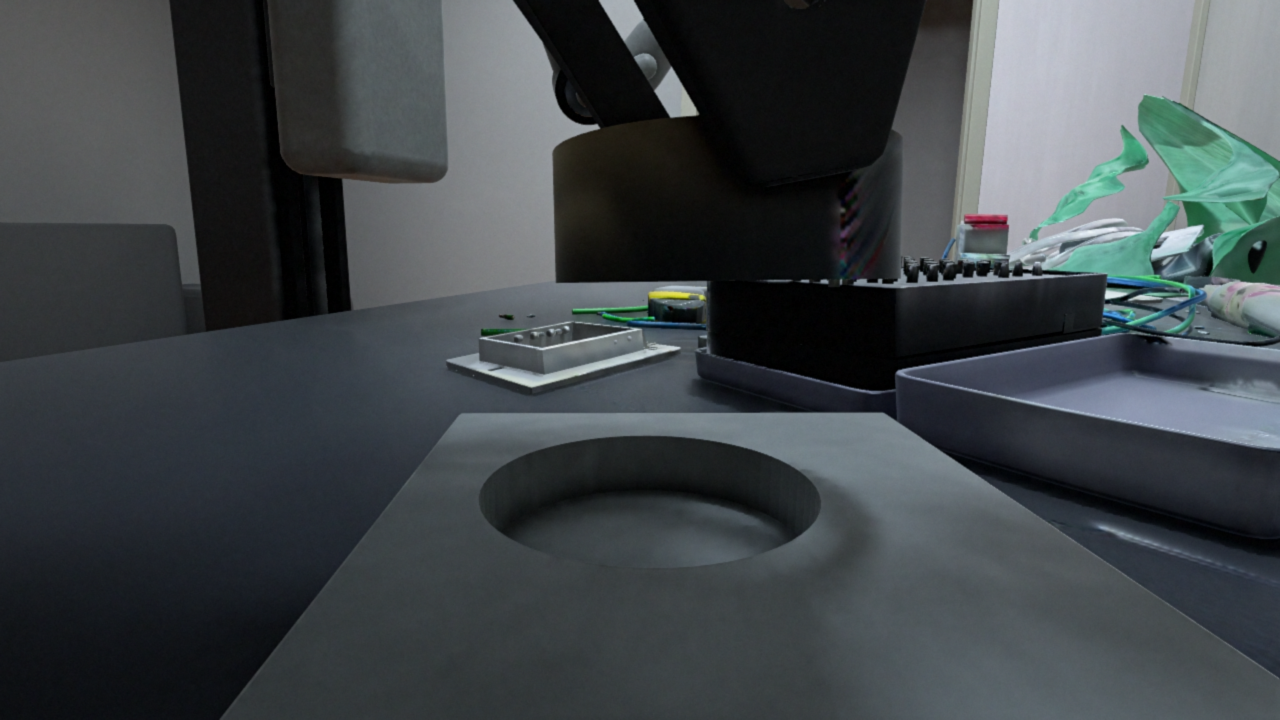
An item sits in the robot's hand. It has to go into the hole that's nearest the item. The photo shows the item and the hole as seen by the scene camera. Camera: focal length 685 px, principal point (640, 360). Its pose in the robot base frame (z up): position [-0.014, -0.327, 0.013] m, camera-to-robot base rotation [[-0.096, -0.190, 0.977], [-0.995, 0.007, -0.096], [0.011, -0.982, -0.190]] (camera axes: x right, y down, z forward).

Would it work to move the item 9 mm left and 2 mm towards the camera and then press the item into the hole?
Not yet. Swing the item's tail end 4.4 degrees towards the camera, pivoting on its leading end. Then make that move, and slide it straight in.
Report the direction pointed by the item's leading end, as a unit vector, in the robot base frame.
[-0.08, -0.02, -1.00]
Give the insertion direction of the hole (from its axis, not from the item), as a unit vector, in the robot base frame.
[0.00, 0.00, -1.00]
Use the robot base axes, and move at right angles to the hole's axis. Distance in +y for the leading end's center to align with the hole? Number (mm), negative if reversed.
10
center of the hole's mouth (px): (650, 485)
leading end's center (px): (724, 280)
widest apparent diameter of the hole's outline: 341 px
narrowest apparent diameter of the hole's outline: 132 px
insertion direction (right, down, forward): [-0.01, 0.98, 0.19]
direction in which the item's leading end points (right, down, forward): [0.01, 0.99, 0.11]
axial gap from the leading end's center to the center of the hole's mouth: 29 mm
